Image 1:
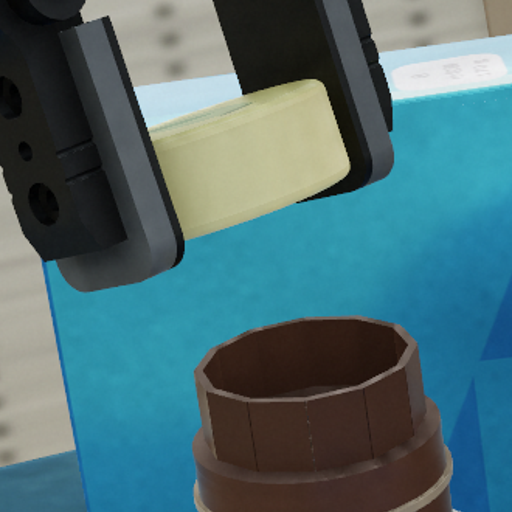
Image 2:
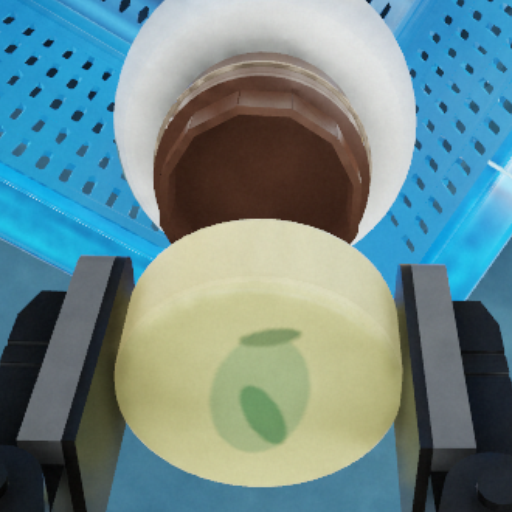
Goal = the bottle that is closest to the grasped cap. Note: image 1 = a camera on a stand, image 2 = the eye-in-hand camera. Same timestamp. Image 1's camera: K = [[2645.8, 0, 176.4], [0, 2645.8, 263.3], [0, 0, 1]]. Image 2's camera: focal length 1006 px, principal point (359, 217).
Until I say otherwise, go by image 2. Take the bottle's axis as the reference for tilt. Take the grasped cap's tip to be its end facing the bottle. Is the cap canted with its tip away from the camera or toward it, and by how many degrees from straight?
Tip toward the camera, 15.6°
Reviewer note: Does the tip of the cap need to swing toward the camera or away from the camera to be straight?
The tip needs to swing 15.6° away from the camera.
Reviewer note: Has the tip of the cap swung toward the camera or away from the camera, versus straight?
The tip has swung 15.6° toward the camera.
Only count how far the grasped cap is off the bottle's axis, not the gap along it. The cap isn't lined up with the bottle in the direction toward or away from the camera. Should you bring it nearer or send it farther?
Nearer
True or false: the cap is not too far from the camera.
False
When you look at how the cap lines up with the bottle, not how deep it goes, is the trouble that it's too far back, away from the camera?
Yes
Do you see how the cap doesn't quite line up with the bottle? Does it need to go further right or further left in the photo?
It needs to go further left.
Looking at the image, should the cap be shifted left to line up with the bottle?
Yes
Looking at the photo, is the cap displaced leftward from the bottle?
No
